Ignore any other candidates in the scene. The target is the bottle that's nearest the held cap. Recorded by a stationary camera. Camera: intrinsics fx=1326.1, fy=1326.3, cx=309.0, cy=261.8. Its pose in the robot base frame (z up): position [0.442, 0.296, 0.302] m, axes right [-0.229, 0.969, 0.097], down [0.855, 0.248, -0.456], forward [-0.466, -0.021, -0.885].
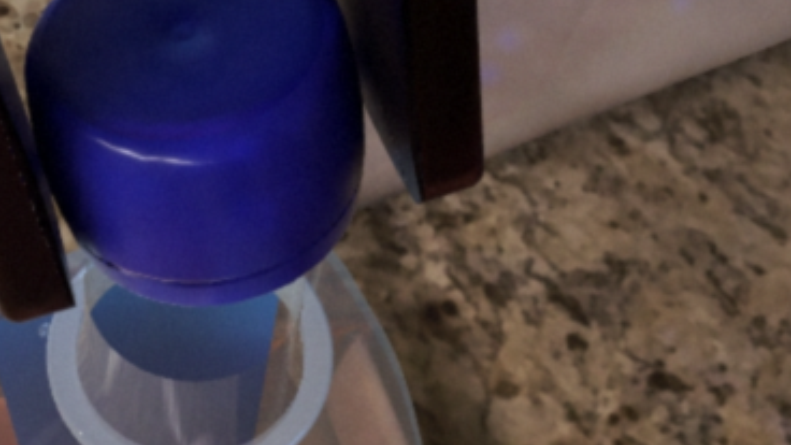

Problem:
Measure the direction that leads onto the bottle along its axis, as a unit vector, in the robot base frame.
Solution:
[0.00, 0.00, -1.00]

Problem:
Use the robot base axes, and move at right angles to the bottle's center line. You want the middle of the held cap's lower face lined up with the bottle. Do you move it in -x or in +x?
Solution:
+x

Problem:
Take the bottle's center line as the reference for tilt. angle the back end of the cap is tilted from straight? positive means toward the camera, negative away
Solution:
-8°

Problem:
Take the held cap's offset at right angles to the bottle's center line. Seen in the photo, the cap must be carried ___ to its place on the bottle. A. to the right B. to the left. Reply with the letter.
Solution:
B

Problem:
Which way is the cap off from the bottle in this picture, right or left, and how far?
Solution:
Right, 1.5 mm

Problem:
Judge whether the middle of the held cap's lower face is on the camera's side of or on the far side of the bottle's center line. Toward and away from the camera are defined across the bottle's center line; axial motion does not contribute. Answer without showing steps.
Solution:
far side

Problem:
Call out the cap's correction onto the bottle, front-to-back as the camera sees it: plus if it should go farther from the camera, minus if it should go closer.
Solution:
-7.2 mm

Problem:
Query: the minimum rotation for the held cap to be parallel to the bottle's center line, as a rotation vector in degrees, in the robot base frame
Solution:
[-12, 6, 0]

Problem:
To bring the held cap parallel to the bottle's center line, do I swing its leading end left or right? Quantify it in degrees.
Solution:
left, 10 degrees

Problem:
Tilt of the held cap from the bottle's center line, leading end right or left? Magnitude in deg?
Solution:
right, 10 degrees
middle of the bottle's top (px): (195, 279)
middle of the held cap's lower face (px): (215, 188)
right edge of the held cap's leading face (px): (363, 181)
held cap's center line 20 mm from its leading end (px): (185, 49)
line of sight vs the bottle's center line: 26 degrees
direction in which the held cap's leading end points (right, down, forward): [0.08, 0.58, 0.81]
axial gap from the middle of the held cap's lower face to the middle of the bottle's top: 6.8 mm
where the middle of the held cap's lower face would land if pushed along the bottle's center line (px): (213, 220)
